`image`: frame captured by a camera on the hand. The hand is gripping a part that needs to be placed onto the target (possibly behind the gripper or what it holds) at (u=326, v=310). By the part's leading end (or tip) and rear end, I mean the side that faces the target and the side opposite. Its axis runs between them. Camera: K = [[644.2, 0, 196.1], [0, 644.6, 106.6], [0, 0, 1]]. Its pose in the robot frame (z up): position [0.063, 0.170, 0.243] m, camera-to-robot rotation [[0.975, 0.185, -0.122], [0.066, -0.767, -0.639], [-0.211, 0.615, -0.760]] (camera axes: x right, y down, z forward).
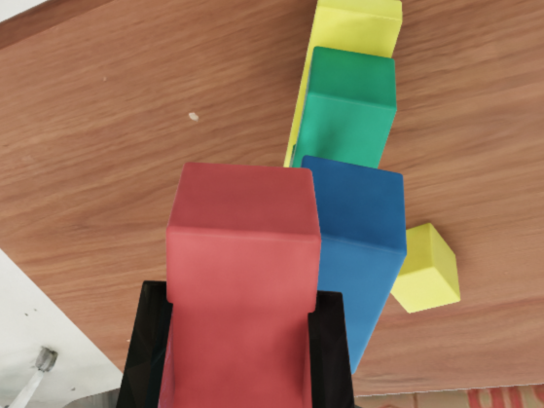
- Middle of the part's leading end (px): (243, 272)
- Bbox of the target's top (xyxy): [261, 230, 409, 377]
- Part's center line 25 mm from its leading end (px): (238, 344)
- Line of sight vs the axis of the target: 55°
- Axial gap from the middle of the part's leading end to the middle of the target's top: 12 mm
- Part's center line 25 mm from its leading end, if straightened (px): (225, 366)
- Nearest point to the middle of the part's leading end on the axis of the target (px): (324, 348)
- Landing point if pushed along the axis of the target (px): (250, 236)
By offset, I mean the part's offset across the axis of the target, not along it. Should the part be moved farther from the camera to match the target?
Yes
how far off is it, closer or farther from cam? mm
closer, 26 mm
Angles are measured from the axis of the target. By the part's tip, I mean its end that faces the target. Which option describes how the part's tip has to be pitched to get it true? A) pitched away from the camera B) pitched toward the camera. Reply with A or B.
B
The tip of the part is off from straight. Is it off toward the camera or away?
away
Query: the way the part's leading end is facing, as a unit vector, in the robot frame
[-0.08, -0.30, -0.95]
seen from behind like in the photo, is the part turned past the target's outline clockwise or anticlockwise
anticlockwise
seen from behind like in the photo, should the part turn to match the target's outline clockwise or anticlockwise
clockwise
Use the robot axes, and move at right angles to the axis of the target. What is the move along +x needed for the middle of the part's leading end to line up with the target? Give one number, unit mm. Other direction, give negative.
25
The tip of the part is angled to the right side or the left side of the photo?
It is angled to the left side.
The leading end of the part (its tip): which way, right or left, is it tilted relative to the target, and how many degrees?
Left, 6°
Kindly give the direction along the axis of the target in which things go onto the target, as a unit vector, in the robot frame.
[0.00, 0.00, -1.00]
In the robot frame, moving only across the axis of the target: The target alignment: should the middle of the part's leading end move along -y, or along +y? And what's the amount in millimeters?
-y, 24 mm
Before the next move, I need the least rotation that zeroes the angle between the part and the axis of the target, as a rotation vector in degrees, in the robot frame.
[18, -5, 0]
